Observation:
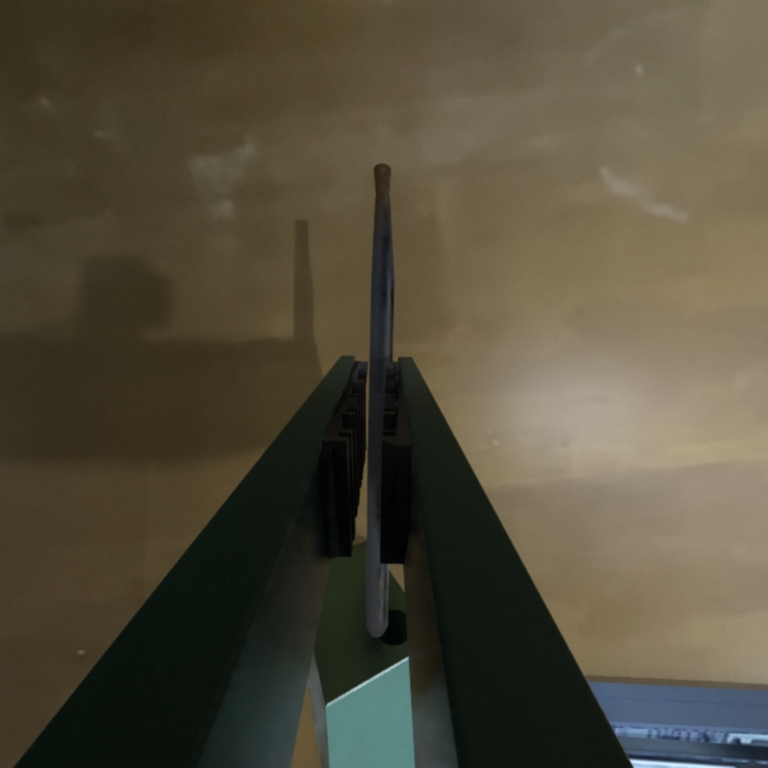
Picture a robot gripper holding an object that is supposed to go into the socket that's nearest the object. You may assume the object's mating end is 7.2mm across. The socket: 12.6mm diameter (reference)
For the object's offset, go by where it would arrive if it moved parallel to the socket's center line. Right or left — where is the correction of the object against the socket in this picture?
Right
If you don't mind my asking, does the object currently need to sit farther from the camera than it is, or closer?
farther
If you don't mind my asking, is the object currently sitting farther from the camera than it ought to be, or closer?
closer
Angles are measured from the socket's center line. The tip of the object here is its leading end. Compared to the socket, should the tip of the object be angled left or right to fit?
Right.
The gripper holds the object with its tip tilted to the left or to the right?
The tip is tilted to the left.
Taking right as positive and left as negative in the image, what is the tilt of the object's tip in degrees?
-3°
